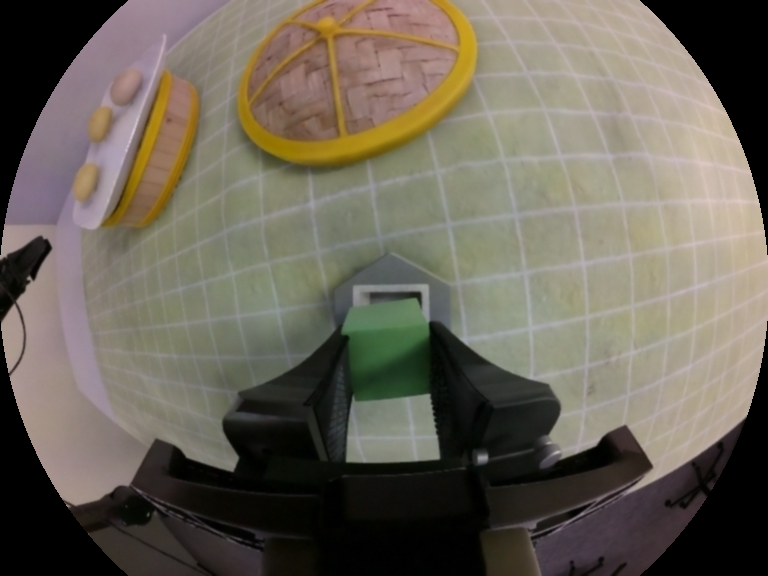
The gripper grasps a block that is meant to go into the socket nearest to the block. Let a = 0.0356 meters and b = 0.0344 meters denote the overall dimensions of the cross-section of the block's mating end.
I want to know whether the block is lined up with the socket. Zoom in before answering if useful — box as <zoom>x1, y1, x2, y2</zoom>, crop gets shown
<zoom>340, 270, 460, 390</zoom>
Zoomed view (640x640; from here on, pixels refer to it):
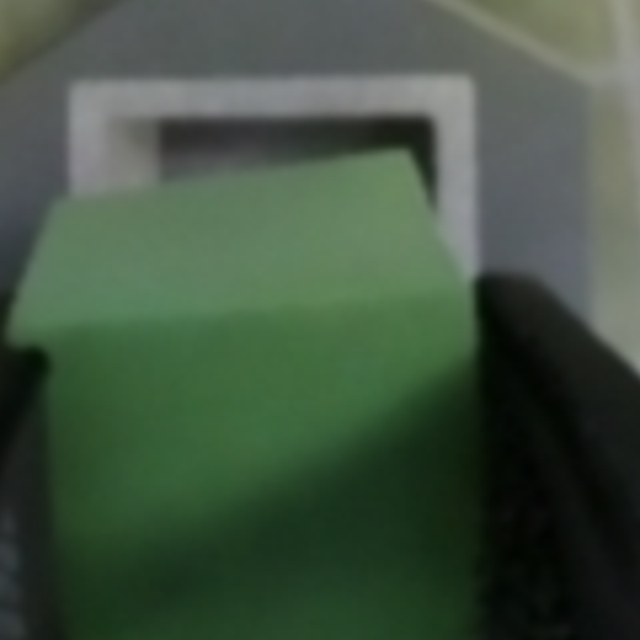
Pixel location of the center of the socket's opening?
[270, 279]
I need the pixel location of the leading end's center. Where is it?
[251, 335]
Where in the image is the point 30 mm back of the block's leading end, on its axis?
[262, 480]
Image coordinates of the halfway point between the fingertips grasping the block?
[252, 371]
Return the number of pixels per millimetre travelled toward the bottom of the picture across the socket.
8.9
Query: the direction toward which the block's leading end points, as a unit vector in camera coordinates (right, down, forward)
[-0.02, -0.23, 0.97]
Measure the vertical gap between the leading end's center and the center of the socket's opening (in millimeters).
16 mm
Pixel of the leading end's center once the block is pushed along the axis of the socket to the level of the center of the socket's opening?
[283, 296]
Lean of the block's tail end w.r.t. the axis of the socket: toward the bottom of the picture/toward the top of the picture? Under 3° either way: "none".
Down
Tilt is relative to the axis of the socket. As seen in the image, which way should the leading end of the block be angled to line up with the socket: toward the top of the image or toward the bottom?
bottom
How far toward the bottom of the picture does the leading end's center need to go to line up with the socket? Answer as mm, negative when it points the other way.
-2
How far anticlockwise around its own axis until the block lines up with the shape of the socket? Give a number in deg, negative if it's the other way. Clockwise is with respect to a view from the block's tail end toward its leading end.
-5
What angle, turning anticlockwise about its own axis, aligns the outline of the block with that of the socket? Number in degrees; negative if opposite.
-5
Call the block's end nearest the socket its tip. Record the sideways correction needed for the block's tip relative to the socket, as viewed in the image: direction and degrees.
Right, 14°
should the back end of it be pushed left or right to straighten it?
left
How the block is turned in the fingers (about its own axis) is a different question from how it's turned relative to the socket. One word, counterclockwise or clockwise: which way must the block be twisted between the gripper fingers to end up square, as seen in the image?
clockwise
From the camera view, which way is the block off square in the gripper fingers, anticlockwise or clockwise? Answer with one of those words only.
anticlockwise
